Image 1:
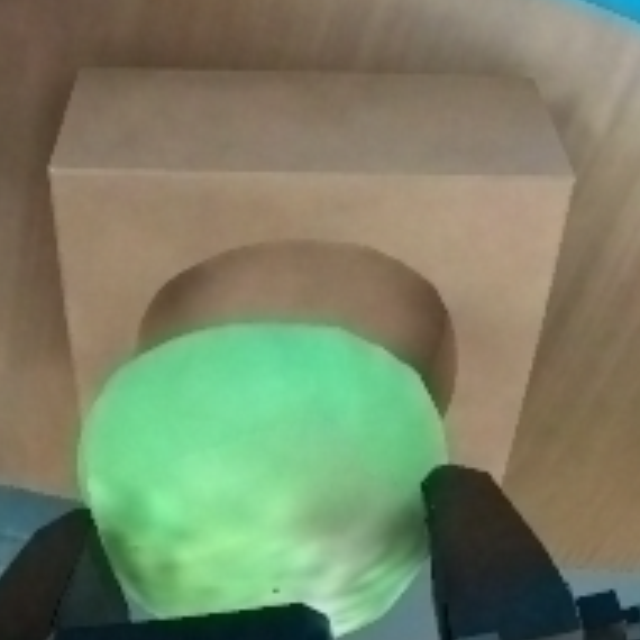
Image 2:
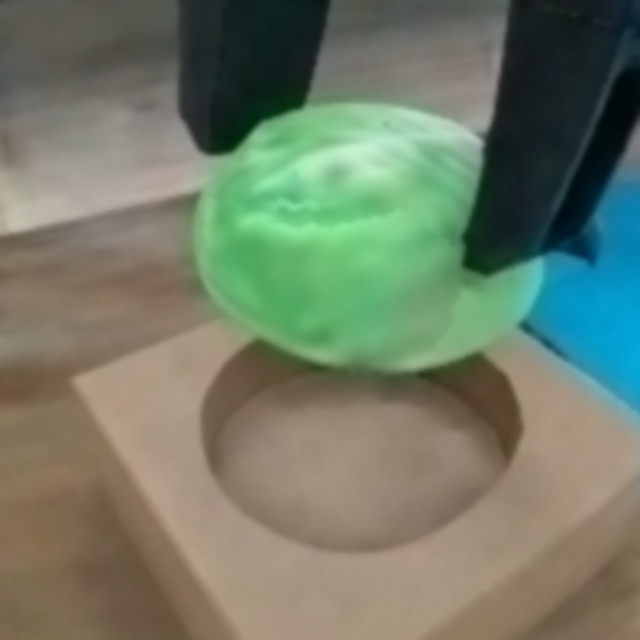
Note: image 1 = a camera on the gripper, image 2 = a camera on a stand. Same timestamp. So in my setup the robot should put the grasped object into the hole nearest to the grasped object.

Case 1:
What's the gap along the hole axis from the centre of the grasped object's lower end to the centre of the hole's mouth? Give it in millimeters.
29 mm
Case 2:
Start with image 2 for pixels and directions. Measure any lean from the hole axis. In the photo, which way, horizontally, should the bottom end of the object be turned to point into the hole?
Right
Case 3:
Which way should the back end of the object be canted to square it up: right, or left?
It should be canted left.
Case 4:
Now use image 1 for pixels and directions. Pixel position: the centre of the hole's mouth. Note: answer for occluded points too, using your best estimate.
(299, 373)
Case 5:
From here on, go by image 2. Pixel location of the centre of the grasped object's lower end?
(366, 265)
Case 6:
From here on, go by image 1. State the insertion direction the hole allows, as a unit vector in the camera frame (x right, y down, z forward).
[0.00, -0.53, 0.85]
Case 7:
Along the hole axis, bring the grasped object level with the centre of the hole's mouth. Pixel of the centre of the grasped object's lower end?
(267, 352)
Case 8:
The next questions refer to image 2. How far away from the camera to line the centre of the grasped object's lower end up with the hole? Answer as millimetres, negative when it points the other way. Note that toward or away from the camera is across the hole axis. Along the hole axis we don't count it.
-8
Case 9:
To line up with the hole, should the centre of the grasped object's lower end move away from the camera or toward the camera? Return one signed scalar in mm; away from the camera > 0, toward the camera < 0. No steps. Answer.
-8
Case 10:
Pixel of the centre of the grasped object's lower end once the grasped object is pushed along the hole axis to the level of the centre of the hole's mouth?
(362, 384)
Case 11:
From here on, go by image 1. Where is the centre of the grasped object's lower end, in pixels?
(266, 468)
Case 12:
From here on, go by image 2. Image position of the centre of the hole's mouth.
(359, 412)
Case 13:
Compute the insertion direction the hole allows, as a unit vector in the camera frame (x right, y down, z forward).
[0.14, 0.82, 0.55]
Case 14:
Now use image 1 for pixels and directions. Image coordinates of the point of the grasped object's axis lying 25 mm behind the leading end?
(270, 579)
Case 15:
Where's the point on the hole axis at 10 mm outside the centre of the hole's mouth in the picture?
(300, 410)
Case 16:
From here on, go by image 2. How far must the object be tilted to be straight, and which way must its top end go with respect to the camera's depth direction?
3 degrees, top end toward the camera
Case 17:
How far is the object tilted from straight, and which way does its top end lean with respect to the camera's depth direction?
3 degrees, top end away from the camera
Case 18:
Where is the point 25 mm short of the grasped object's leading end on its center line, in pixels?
(382, 134)
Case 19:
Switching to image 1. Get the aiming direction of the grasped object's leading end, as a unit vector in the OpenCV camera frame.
[-0.03, -0.43, 0.90]
